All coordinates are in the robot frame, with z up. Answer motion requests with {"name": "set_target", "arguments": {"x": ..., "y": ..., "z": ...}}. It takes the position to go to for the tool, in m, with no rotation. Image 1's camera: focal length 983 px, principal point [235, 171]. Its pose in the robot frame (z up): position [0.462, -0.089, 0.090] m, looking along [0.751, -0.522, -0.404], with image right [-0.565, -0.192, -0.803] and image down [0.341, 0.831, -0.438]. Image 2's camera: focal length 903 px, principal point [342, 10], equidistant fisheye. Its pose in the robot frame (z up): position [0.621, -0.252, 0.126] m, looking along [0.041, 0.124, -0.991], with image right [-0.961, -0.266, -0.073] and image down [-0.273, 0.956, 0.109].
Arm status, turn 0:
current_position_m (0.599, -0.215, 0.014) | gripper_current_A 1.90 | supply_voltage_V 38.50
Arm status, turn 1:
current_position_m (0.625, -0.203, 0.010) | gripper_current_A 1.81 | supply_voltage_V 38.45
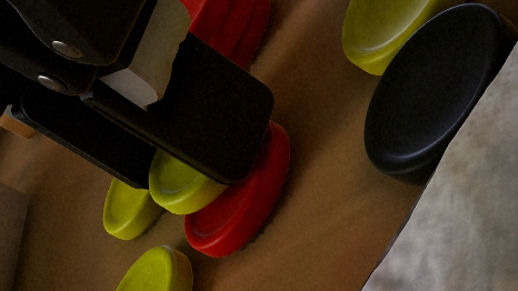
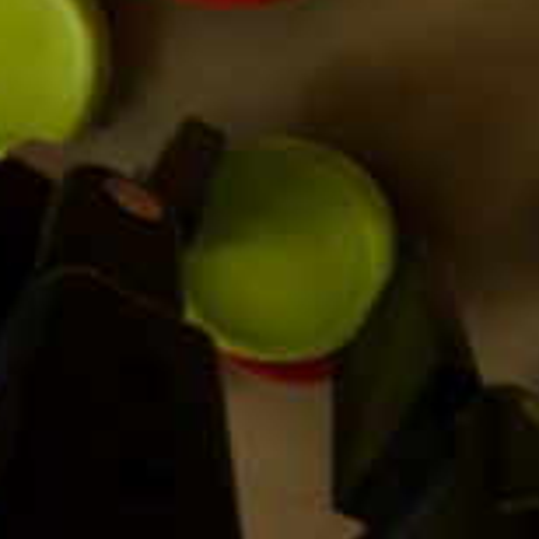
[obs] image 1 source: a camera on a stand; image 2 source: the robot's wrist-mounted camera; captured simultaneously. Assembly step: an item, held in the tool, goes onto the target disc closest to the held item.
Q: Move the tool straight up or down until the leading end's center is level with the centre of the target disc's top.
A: {"name": "set_target", "arguments": {"x": 0.625, "y": -0.203, "z": 0.008}}

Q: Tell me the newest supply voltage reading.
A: 38.45 V

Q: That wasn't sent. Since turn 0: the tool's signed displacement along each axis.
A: (0.026, 0.012, -0.004)
